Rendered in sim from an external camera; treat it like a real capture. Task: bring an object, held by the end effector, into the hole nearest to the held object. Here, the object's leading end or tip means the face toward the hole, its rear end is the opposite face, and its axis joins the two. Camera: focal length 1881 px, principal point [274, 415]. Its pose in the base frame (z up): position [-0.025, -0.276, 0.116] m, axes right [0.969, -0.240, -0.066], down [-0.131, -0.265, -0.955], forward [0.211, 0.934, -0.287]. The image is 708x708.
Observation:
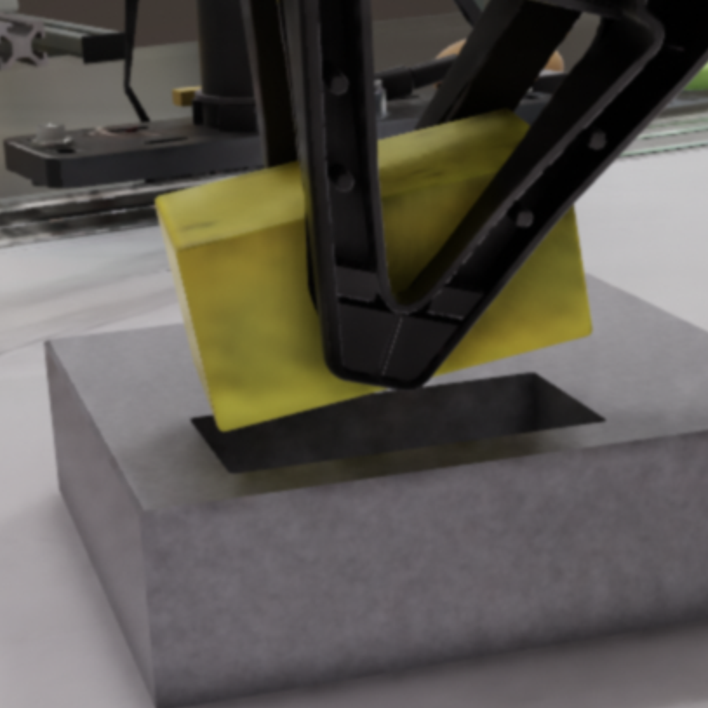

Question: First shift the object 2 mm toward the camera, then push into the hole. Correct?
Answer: Not yet. Swing the object's rear end 7.7 deg right and 7.7 deg away from the camera, pivoting on its leading end. Twist it 5.0 deg counterclockwise, as seen from its rear end. Then make that move, and guide it straight in.

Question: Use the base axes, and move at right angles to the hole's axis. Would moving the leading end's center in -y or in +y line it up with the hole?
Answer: -y

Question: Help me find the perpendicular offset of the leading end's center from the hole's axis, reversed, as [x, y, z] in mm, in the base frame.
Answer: [-0.3, -2.4, 0.0]

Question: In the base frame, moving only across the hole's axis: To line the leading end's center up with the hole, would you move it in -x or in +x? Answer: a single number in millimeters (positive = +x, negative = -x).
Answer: 0

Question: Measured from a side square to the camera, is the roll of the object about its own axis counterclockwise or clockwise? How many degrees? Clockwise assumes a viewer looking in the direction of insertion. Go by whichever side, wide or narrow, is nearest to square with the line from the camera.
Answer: Counterclockwise, 8.7 deg

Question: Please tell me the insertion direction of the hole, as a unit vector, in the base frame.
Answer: [0.00, 0.00, -1.00]

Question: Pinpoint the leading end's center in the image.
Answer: [386, 351]

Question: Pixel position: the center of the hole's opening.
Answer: [392, 419]

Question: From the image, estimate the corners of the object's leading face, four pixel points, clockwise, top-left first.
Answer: [193, 365], [536, 275], [595, 336], [219, 435]

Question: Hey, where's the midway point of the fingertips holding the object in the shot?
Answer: [349, 331]

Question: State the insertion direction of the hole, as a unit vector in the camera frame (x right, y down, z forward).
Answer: [0.07, 0.96, 0.29]

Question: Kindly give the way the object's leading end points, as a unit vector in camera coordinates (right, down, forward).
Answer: [0.20, 0.89, 0.40]

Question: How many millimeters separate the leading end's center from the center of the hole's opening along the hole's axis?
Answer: 10 mm

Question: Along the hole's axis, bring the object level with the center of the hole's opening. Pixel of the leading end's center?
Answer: [390, 415]

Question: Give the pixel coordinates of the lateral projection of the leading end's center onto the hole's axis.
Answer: [389, 355]
